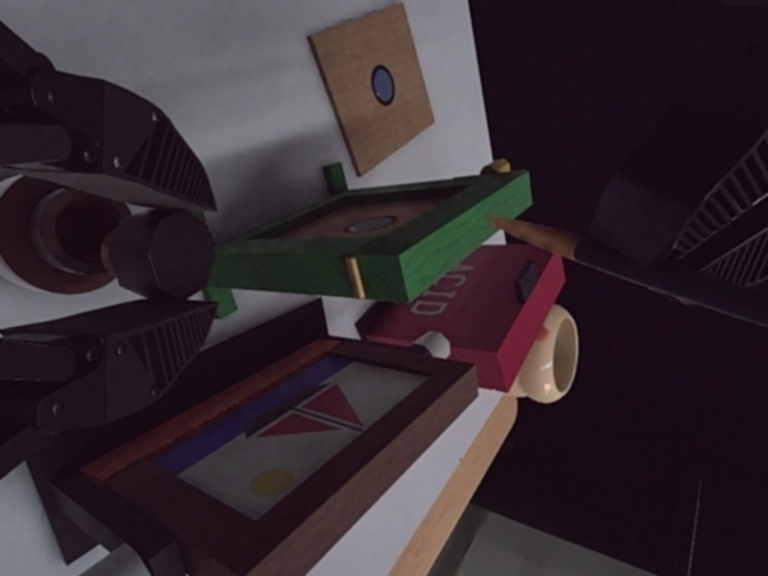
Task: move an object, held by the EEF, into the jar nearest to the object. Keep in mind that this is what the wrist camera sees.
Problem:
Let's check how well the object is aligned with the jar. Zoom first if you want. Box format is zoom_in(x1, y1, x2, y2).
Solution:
zoom_in(20, 170, 230, 380)
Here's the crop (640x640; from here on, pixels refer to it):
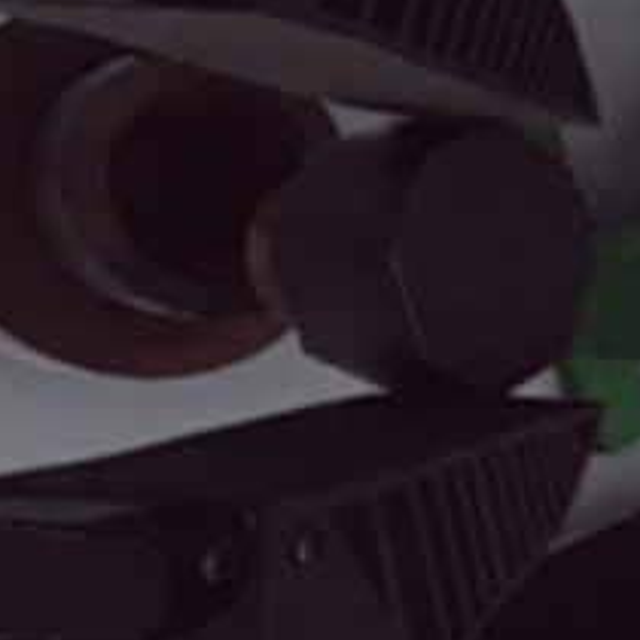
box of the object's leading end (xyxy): [241, 171, 382, 336]
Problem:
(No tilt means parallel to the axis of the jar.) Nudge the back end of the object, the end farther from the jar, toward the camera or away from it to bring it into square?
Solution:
Toward the camera
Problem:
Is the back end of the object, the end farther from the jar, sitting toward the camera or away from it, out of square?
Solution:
Away from it
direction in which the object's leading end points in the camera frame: [-0.94, -0.05, 0.35]
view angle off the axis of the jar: 21 deg
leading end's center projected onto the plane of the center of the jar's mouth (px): (254, 254)
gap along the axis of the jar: 17.1 mm
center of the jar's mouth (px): (219, 183)
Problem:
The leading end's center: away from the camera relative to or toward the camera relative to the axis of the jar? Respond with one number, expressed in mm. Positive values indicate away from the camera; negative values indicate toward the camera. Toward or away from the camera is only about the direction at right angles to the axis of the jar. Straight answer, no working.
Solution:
3.3
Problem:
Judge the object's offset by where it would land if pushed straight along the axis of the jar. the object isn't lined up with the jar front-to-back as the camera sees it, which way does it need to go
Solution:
forward, toward the camera
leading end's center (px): (315, 254)
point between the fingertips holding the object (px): (501, 259)
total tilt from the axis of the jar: 17 deg
